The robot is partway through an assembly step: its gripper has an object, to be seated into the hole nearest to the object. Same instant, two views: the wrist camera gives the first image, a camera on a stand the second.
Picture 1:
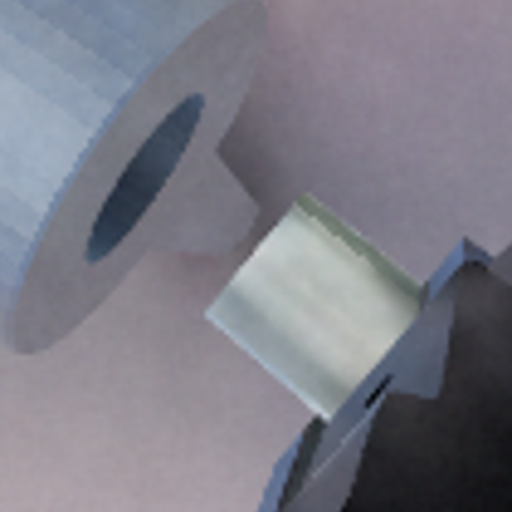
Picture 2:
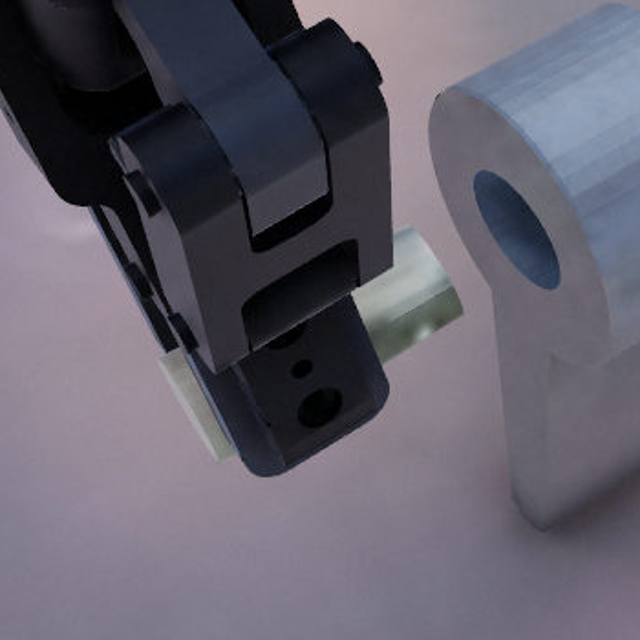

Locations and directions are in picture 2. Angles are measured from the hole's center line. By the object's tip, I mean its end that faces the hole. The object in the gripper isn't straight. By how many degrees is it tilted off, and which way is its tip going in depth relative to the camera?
10°, tip toward the camera
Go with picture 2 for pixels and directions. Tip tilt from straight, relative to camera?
10° toward the camera.
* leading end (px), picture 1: [254, 252]
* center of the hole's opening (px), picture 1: [144, 179]
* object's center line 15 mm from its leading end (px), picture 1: [368, 348]
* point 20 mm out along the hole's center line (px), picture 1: [302, 288]
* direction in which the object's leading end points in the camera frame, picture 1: [-0.76, -0.64, -0.10]
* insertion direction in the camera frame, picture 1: [-0.82, -0.57, 0.04]
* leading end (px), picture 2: [434, 270]
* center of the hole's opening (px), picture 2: [516, 230]
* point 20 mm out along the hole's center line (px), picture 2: [399, 296]
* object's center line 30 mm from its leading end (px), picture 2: [246, 377]
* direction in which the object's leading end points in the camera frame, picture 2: [0.85, -0.49, 0.21]
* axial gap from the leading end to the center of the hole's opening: 0.0142 m
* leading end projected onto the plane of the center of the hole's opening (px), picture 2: [517, 223]
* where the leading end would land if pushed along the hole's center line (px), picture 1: [142, 174]
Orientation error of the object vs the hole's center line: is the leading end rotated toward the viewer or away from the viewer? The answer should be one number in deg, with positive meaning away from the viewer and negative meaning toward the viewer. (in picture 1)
-8
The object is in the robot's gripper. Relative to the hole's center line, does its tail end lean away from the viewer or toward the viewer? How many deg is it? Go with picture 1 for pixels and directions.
away, 8 degrees
